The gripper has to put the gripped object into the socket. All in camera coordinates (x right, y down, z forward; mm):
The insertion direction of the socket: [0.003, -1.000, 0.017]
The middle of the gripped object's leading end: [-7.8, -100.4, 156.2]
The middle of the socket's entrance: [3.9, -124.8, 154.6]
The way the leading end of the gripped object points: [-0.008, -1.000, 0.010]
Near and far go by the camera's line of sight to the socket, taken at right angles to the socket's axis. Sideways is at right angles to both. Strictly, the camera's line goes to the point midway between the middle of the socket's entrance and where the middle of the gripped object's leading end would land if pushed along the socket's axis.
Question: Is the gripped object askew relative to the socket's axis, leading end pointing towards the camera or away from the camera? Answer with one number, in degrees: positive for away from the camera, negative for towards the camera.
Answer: 0
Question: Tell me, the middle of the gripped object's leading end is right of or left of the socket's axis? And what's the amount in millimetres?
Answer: Left, 11.7 mm
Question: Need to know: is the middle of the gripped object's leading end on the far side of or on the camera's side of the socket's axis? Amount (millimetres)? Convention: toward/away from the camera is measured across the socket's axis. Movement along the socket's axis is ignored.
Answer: Far side, 2.2 mm
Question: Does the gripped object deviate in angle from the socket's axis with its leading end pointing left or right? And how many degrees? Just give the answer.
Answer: Left, 1°
